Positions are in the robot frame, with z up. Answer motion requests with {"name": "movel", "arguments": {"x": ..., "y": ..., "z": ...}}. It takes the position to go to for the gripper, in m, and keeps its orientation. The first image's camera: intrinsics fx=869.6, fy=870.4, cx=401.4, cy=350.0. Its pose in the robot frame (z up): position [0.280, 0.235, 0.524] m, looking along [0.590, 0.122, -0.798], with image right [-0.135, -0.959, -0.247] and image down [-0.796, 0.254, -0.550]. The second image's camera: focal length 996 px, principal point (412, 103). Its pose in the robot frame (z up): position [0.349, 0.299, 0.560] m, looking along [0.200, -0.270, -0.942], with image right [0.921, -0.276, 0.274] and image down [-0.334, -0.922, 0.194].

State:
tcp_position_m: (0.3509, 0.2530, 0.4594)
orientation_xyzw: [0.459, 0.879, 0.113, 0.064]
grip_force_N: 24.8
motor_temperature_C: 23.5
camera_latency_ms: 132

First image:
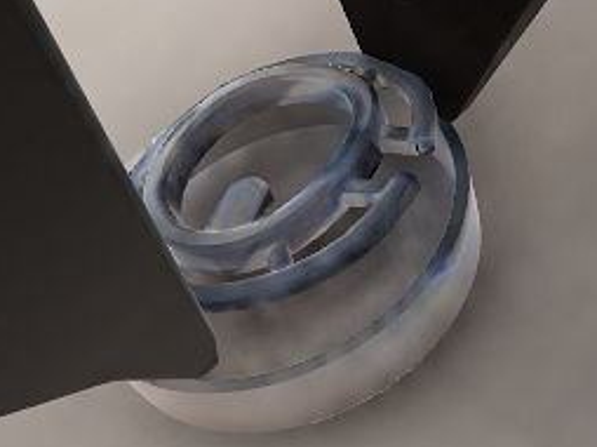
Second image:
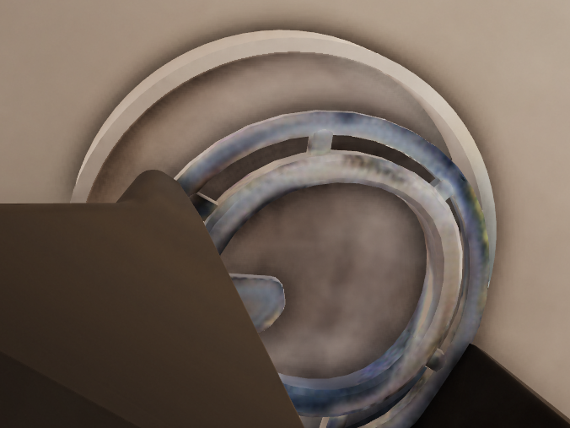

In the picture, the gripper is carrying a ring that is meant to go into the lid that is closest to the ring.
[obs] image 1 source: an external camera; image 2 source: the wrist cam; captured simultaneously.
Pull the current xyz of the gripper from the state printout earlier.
(0.3509, 0.2530, 0.4594)
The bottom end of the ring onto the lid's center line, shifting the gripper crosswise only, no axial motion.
{"name": "movel", "arguments": {"x": 0.3499, "y": 0.2565, "z": 0.4594}}
